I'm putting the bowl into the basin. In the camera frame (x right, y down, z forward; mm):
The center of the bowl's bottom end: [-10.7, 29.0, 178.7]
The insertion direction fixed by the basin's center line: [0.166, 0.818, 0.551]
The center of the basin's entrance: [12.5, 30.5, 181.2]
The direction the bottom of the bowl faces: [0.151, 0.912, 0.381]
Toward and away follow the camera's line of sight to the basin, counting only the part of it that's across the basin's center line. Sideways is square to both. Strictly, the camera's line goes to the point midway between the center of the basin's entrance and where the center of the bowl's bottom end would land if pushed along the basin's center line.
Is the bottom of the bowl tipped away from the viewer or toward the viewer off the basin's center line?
toward
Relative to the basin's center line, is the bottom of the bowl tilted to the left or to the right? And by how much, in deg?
left, 2.3°
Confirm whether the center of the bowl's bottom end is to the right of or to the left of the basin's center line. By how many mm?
left, 22.4 mm
